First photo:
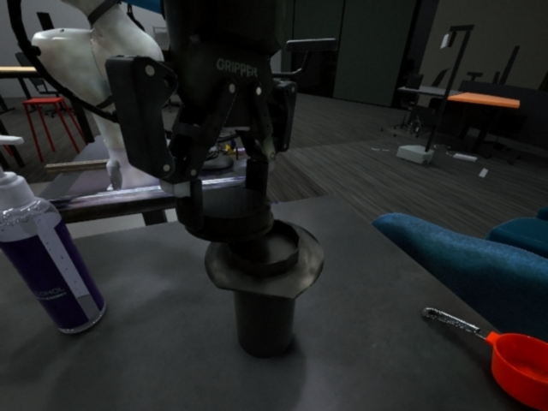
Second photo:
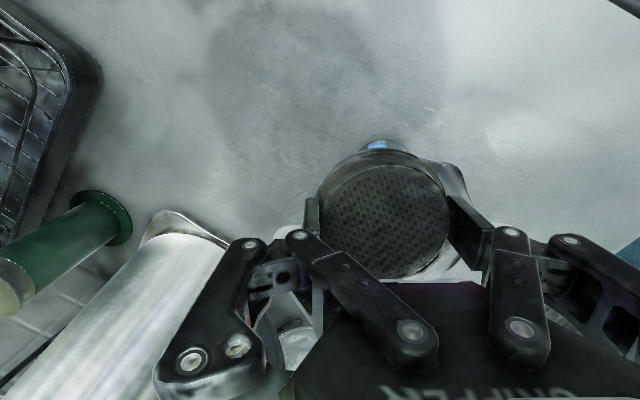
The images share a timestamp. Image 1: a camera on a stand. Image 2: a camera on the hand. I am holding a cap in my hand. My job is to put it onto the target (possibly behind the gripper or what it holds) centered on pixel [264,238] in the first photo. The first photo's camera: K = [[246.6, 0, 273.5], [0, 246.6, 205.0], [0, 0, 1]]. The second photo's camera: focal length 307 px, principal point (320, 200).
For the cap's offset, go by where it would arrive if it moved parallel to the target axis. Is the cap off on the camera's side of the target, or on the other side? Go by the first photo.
the other side
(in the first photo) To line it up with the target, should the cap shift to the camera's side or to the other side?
the camera's side
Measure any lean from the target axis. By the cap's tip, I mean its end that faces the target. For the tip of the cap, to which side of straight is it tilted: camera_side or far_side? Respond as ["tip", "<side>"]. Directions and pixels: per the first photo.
["tip", "camera_side"]
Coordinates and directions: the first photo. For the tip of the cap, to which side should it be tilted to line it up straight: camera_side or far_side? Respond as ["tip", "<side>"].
["tip", "far_side"]
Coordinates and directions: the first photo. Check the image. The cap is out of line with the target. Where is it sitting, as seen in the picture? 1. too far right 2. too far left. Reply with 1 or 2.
2
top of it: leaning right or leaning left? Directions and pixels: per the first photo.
right
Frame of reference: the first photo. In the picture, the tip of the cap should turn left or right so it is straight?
right
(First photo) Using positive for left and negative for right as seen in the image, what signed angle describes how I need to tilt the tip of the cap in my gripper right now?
-4°
